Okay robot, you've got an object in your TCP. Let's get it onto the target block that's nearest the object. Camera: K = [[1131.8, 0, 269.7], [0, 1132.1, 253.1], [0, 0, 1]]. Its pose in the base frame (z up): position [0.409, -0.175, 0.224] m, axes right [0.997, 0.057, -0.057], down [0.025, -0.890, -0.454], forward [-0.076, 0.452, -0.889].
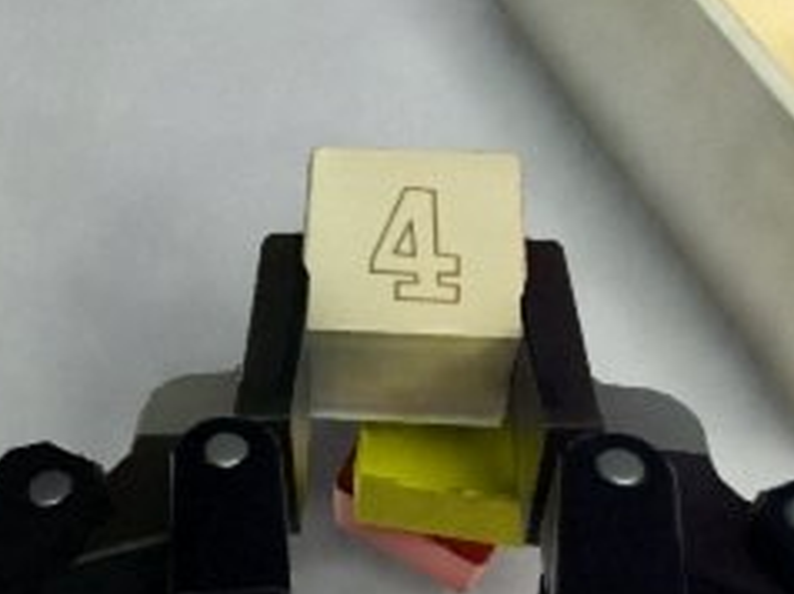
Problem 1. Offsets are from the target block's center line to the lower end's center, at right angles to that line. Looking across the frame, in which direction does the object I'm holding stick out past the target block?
To the left.
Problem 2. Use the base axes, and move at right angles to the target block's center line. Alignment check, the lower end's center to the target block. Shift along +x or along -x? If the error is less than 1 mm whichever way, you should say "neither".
+x
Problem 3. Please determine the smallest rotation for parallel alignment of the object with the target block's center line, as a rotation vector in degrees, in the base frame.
[6, 1, 0]
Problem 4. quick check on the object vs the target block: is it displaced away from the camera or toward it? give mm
away from the camera, 6 mm
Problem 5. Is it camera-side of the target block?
No.
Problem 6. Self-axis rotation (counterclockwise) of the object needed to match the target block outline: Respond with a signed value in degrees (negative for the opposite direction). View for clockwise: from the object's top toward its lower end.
-6
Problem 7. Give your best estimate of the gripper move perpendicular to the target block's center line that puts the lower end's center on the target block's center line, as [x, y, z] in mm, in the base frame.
[9.2, -8.2, 0.0]
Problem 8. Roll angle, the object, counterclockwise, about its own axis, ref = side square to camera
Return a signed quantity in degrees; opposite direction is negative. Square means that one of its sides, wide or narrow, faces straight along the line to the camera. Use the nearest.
3
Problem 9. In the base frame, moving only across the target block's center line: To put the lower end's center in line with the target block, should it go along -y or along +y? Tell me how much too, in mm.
-y, 8 mm
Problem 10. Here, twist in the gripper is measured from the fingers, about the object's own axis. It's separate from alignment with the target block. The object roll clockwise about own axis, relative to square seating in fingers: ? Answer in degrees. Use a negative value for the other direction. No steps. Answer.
0
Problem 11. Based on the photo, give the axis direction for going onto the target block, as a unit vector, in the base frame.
[0.00, 0.00, -1.00]
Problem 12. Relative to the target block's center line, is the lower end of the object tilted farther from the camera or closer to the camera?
Closer
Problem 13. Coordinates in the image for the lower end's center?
x=405, y=336
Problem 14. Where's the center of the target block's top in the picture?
x=464, y=396
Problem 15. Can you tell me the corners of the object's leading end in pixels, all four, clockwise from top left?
x=315, y=252, x=498, y=258, x=505, y=429, x=305, y=420
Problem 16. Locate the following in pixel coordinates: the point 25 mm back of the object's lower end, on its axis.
x=412, y=248
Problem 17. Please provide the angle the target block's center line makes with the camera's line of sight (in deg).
21 degrees
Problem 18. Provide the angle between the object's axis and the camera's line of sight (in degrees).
29 degrees
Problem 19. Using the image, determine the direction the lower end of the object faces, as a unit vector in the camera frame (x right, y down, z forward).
[0.06, 0.54, 0.84]
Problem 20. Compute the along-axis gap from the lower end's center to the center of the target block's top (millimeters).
4 mm
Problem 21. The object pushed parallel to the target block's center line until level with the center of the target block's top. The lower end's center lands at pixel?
x=404, y=345
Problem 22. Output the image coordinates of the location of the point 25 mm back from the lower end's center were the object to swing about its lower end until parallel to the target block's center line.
x=414, y=264
